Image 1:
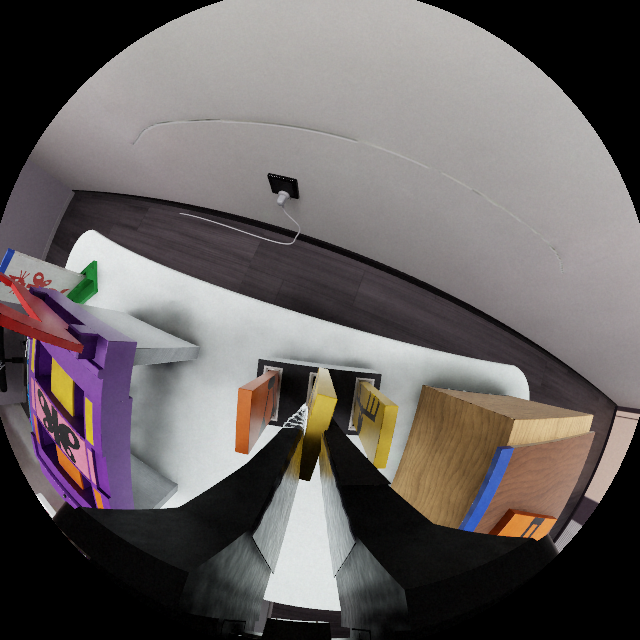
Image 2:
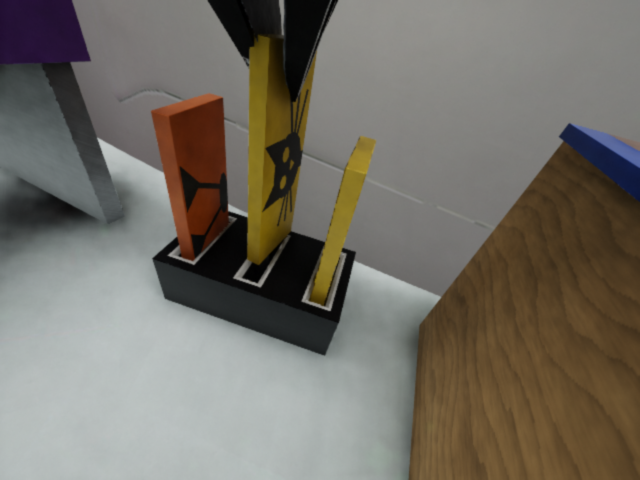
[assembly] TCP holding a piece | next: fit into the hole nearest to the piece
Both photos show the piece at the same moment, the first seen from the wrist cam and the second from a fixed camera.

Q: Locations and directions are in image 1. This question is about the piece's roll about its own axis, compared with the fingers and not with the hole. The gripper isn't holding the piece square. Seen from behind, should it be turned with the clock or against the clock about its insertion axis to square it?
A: It should be turned against the clock.
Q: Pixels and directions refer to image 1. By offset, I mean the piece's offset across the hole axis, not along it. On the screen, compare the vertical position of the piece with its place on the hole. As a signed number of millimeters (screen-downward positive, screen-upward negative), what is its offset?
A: -8 mm
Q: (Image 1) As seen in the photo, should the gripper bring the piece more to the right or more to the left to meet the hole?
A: It should bring it more to the left.
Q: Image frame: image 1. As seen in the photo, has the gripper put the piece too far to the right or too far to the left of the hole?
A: It has put it too far to the right.
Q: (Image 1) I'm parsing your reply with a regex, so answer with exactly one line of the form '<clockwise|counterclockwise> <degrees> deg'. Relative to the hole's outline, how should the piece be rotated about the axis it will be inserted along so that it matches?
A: counterclockwise 9 deg
